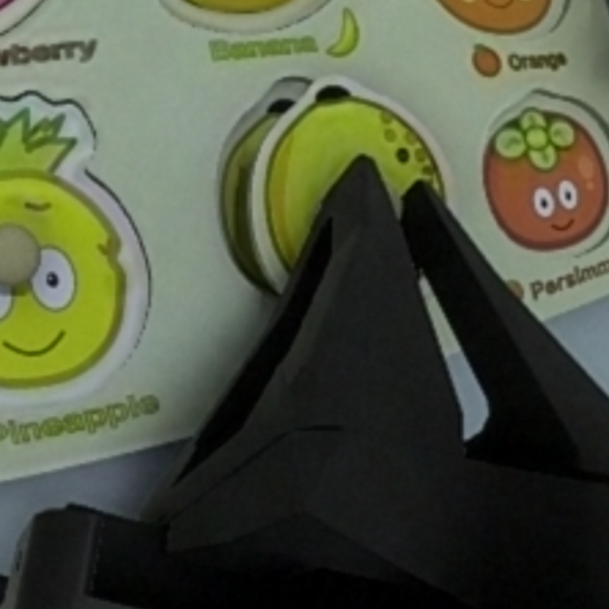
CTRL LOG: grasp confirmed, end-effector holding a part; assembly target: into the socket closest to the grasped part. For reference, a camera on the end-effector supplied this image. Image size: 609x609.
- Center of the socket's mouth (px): (320, 200)
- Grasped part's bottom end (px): (354, 209)
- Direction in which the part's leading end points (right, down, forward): [-0.44, 0.20, 0.88]
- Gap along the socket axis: 9 mm
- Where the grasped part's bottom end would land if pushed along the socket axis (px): (337, 215)
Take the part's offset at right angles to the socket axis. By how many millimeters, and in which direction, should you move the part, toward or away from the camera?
3 mm toward the camera
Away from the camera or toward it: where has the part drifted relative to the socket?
Away from it
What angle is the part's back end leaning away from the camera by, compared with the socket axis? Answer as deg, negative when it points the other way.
-3
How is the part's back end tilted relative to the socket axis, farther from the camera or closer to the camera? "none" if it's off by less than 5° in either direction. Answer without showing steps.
none
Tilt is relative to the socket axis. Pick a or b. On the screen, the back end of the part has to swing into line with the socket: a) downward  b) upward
b
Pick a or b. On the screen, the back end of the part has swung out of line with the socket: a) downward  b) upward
a
